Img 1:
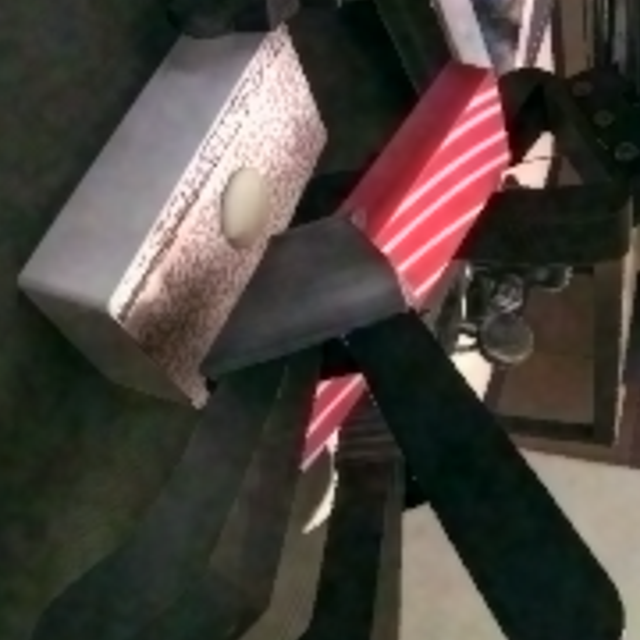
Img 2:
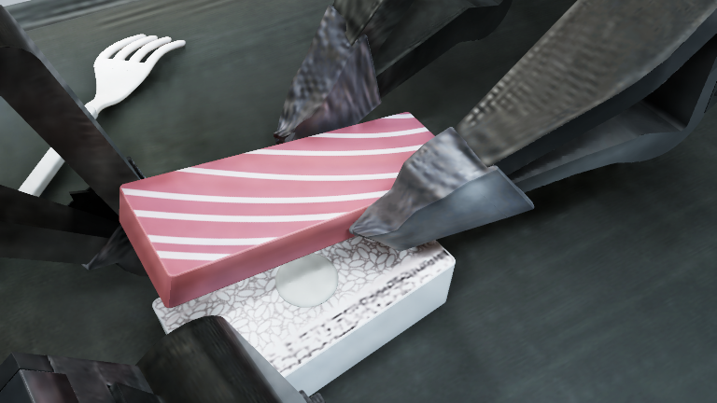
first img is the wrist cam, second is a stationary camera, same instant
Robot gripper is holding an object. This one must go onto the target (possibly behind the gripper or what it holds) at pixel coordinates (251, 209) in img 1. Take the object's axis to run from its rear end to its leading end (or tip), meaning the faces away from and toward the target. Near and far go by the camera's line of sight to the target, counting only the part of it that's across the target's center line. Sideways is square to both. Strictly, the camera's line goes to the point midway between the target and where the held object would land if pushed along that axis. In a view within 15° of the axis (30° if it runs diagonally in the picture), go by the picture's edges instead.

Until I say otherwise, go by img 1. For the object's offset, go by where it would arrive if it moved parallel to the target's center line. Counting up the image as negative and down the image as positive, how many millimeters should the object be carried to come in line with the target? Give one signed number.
-4.3 mm
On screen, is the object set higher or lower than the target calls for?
lower
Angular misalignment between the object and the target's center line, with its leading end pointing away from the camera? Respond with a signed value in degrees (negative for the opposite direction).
9
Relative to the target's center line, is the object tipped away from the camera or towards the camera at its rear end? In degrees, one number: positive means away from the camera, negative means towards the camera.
-9
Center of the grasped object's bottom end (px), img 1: (361, 247)
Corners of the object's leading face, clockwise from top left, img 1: (449, 57), (471, 147), (259, 452), (200, 383)
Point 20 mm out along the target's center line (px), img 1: (350, 222)
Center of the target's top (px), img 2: (306, 276)
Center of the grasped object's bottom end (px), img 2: (303, 207)
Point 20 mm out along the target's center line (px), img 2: (301, 228)
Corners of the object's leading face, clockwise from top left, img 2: (115, 220), (396, 137), (456, 197), (167, 310)
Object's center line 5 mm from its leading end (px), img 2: (307, 192)
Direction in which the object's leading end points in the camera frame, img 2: [-0.22, 0.70, 0.68]
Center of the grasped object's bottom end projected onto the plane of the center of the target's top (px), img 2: (308, 261)
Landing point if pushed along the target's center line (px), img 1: (251, 232)
